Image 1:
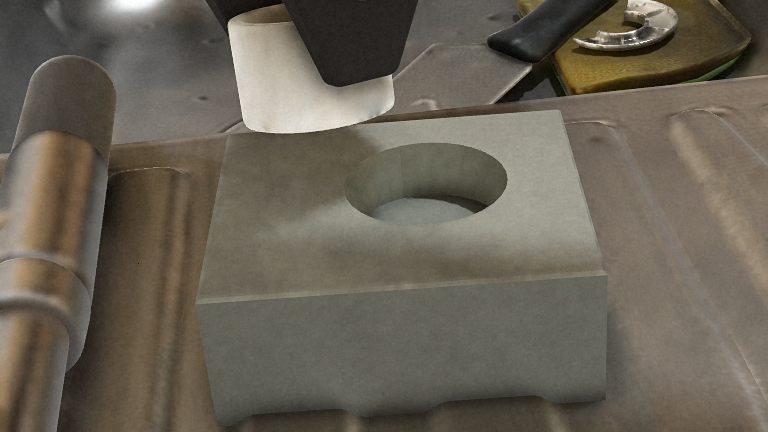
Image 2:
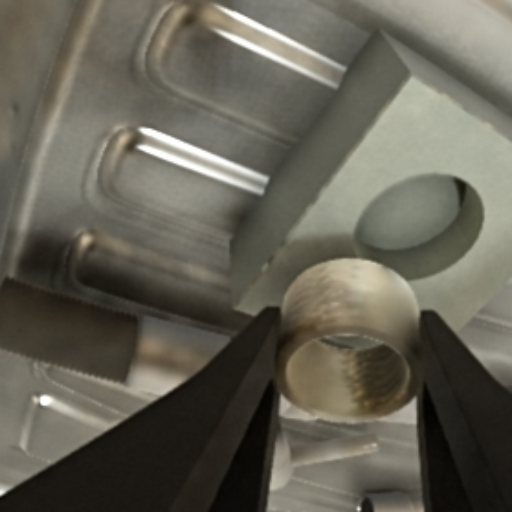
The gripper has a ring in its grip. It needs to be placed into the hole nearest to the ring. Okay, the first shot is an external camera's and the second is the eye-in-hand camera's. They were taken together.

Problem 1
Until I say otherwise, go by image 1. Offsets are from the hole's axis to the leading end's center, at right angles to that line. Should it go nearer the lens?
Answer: Yes

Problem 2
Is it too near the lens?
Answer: No

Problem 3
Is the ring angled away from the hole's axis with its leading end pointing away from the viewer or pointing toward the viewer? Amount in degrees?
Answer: 14° toward

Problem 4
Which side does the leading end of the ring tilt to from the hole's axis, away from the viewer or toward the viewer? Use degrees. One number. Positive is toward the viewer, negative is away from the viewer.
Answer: 14

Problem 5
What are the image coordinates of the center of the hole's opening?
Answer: (425, 181)

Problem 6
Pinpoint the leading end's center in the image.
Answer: (319, 114)

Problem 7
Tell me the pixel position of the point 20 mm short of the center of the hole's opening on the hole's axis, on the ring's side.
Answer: (418, 87)

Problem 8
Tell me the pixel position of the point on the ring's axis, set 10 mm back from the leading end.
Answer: (312, 63)

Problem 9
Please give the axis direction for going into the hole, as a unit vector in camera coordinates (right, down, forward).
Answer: [0.08, 0.85, 0.52]

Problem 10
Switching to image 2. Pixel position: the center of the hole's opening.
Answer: (420, 230)

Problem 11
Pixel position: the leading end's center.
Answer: (350, 310)

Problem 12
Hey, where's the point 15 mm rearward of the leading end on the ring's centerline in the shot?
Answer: (348, 360)

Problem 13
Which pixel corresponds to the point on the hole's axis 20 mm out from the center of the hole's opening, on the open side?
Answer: (449, 291)

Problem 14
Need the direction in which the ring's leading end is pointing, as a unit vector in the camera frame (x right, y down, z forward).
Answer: [0.01, -0.46, 0.89]

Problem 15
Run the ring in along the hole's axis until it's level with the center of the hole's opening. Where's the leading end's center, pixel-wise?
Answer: (341, 275)

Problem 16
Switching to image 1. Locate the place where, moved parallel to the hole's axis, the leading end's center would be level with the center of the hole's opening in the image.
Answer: (325, 166)

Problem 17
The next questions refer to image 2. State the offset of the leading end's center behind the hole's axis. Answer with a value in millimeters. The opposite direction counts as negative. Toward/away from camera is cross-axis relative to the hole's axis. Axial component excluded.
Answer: 5

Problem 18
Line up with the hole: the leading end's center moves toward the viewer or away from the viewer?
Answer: Toward

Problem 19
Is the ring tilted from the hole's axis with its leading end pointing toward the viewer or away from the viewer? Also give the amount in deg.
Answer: 9° away
